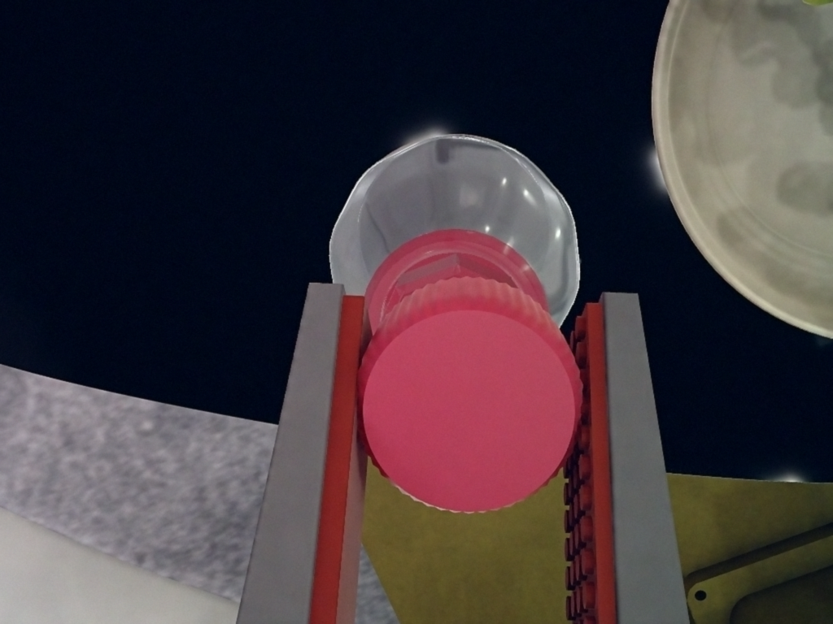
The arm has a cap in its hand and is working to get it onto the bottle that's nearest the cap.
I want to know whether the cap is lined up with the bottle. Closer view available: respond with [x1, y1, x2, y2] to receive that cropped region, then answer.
[220, 190, 620, 590]
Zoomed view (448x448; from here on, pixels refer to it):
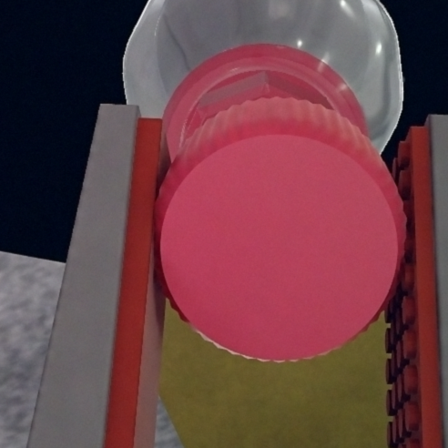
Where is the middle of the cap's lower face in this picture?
(277, 211)
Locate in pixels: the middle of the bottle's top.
(263, 176)
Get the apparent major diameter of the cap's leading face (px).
232 px
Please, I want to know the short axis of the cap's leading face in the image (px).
222 px
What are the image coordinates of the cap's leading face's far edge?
(281, 320)
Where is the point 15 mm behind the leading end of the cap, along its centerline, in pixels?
(278, 247)
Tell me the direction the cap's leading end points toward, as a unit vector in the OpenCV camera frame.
[0.06, -0.20, 0.98]
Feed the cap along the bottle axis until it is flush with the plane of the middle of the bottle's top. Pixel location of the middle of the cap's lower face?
(277, 203)
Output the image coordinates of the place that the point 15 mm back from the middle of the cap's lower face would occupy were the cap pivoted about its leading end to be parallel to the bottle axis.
(279, 247)
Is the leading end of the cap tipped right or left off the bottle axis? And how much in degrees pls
right, 1°
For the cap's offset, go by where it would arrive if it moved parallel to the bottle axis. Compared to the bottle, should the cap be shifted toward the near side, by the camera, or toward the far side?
Toward the near side, 3.8 mm.
